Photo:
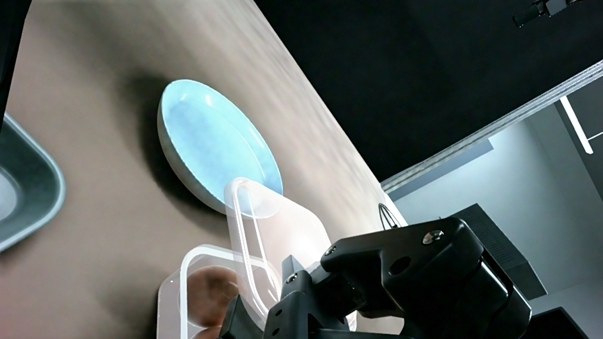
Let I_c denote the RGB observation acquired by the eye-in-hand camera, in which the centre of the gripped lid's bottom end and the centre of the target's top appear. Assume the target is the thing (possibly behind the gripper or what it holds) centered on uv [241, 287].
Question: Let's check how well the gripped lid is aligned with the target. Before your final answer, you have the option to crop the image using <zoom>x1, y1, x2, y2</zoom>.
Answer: <zoom>170, 109, 400, 339</zoom>
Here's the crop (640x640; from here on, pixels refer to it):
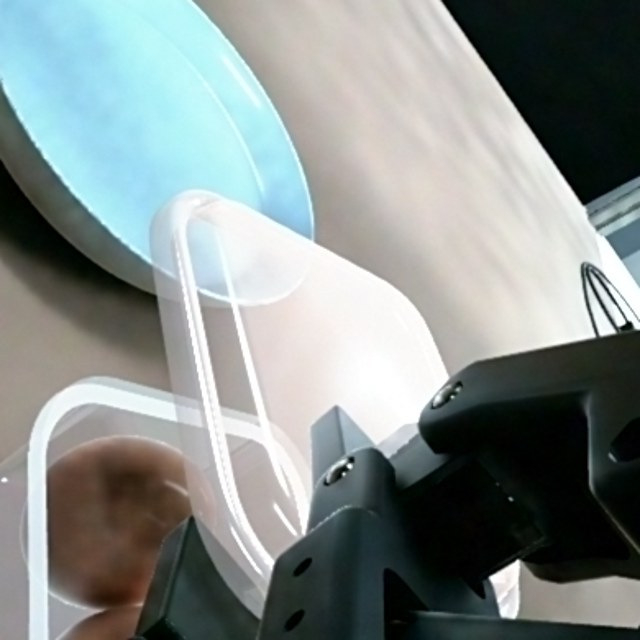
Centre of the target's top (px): (199,496)
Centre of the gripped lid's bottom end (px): (335,411)
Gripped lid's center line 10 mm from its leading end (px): (367,389)
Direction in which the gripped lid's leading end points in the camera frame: [-0.75, 0.59, 0.29]
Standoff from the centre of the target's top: 39.8 mm
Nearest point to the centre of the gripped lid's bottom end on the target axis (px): (327,429)
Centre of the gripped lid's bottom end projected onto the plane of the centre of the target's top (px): (210,477)
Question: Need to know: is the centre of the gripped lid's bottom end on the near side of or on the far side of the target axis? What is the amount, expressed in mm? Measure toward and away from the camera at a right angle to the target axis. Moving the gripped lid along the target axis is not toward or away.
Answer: Far side, 6.6 mm
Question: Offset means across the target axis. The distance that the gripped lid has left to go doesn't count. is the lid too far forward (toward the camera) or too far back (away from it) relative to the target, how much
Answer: too far back, 6.6 mm
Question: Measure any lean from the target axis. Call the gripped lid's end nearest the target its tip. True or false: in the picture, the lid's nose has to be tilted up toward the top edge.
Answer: True
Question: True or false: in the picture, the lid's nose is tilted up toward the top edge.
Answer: False
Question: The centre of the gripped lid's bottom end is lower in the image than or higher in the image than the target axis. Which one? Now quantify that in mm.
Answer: Higher, 2.8 mm
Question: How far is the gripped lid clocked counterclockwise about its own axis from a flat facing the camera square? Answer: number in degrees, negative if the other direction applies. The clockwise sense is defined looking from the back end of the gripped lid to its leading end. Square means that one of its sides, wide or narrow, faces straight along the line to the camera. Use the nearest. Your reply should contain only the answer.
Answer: -30
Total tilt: 6 degrees
